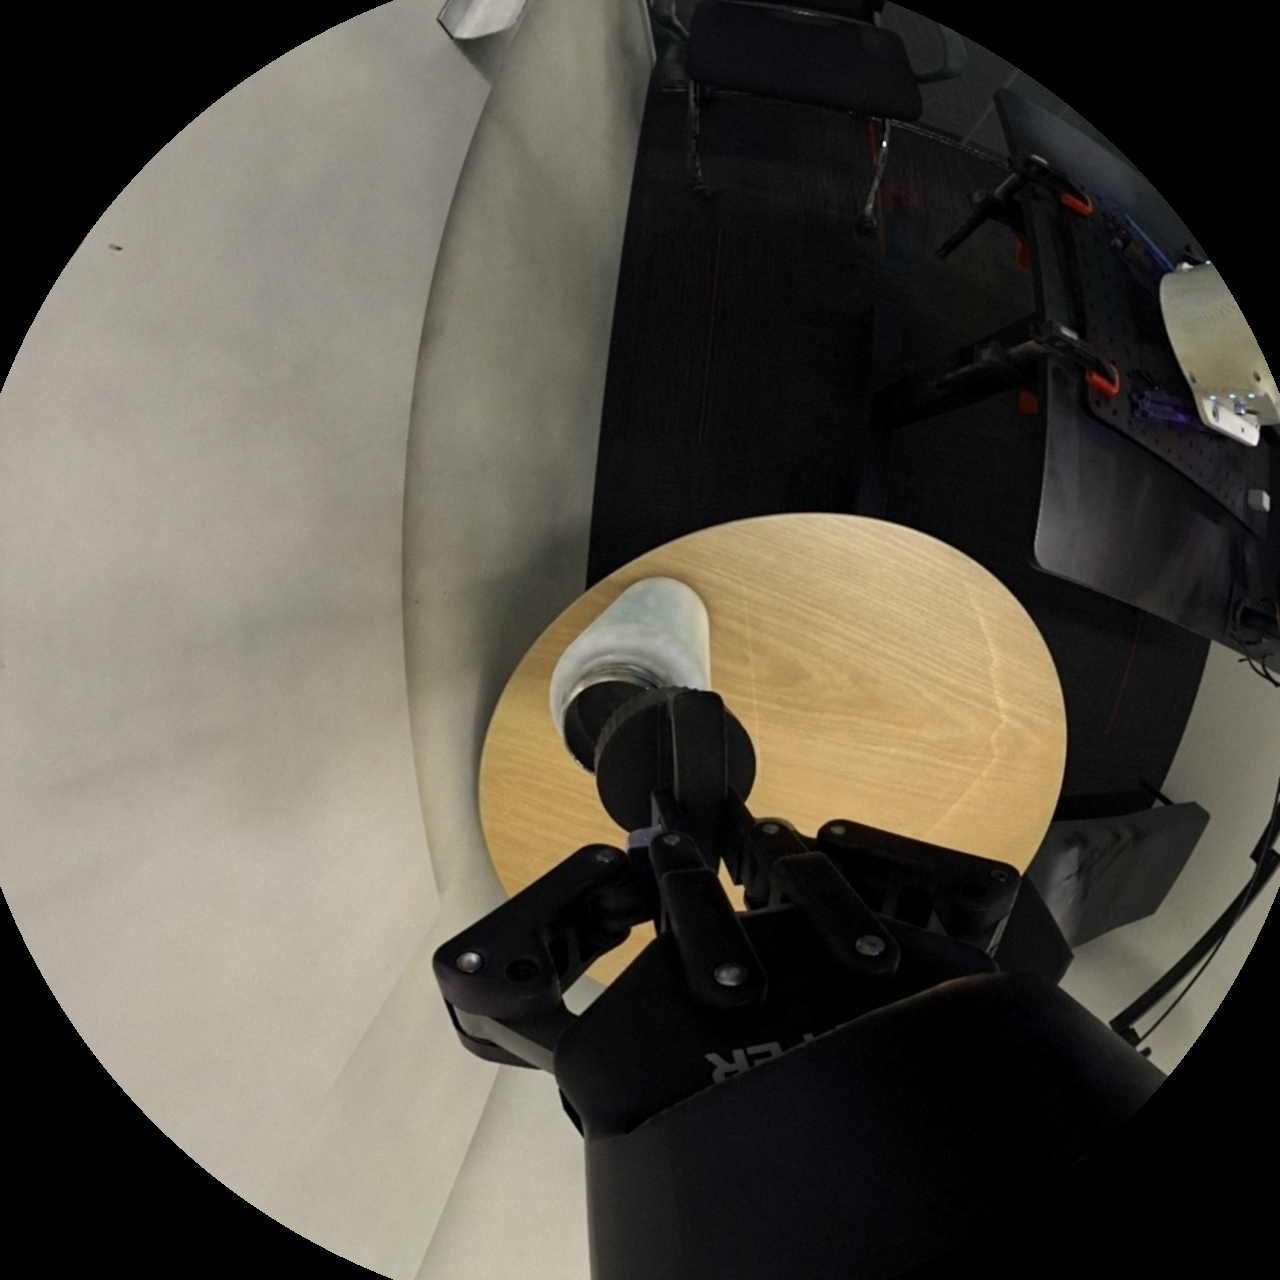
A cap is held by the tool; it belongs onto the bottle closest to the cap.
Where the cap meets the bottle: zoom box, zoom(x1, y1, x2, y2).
zoom(500, 570, 860, 930)
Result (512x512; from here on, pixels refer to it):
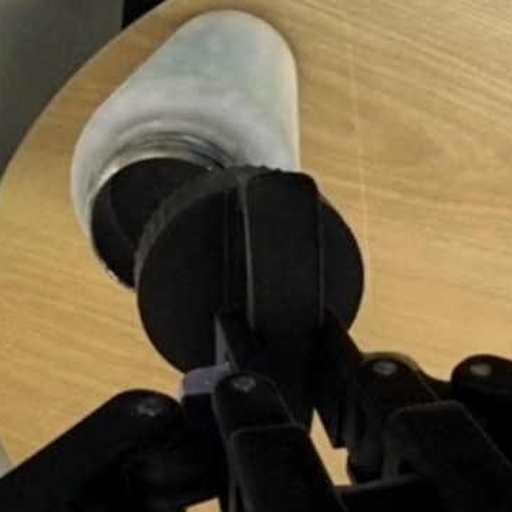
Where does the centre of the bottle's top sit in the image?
[166, 232]
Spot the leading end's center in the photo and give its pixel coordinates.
[242, 266]
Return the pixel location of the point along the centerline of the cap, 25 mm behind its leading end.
[256, 301]
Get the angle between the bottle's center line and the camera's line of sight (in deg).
28
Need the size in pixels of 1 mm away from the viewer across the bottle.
2.6
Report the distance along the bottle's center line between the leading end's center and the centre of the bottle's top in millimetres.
11.3 mm
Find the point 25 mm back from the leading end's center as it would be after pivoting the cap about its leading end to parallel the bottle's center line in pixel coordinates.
[236, 308]
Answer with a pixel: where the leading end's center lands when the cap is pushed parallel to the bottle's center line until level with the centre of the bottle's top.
[245, 250]
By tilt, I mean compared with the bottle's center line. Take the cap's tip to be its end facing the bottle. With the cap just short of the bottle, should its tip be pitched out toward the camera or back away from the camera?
Out toward the camera
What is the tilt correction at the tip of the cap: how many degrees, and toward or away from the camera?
8° toward the camera
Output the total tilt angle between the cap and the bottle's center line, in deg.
14
